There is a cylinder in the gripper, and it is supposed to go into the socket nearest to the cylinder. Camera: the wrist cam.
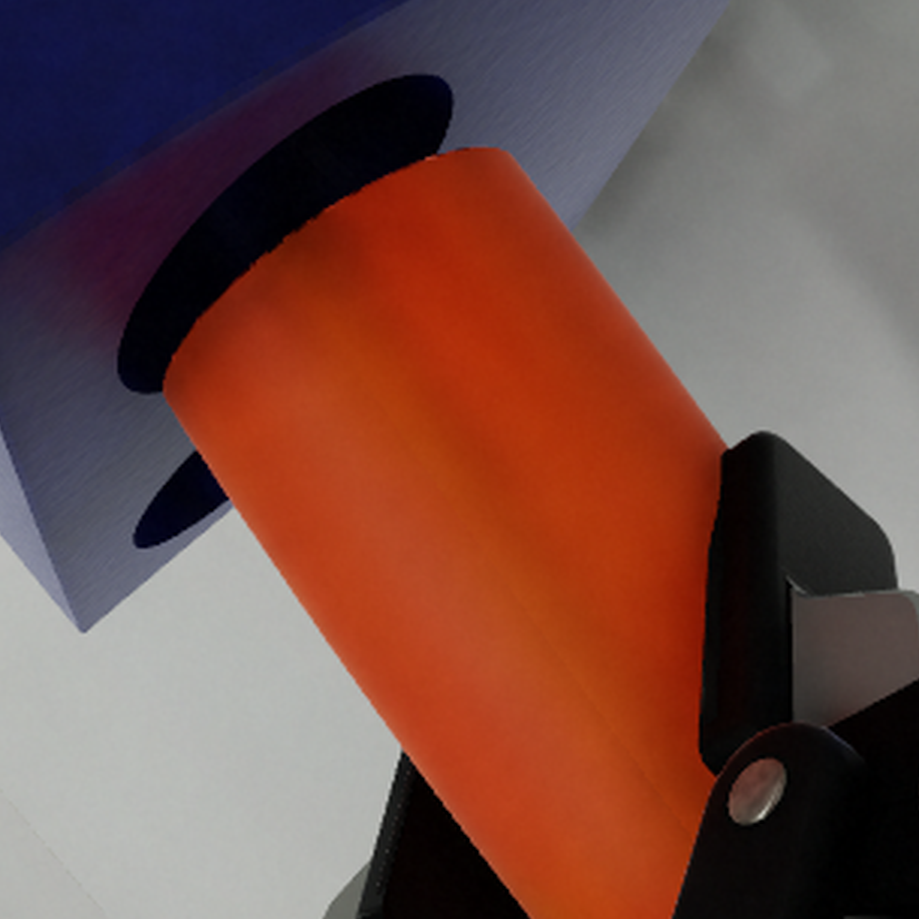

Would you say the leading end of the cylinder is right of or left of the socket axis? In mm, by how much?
1 mm right
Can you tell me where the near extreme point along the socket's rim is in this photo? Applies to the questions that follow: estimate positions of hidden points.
[234, 180]
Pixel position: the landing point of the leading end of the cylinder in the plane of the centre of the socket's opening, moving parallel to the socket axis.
[304, 242]
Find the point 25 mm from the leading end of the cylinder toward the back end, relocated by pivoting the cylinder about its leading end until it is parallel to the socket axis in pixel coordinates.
[501, 451]
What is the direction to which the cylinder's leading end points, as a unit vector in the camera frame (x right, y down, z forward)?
[-0.58, -0.81, 0.08]
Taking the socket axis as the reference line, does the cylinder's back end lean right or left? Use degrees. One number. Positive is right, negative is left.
-8
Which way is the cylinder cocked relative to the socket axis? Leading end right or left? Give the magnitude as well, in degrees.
8° right
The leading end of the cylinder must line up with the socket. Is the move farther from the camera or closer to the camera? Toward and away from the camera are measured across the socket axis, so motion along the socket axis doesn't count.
closer
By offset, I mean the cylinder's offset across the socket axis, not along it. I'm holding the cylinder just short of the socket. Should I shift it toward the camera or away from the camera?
I should shift it toward the camera.
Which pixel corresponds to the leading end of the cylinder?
[342, 282]
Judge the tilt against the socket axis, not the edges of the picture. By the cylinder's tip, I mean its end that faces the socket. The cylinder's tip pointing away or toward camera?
away
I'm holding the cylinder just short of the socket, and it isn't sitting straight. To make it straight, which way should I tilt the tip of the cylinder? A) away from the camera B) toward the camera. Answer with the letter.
B
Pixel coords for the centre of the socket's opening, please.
[291, 240]
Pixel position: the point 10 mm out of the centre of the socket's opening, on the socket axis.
[354, 307]
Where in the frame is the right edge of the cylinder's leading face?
[514, 162]
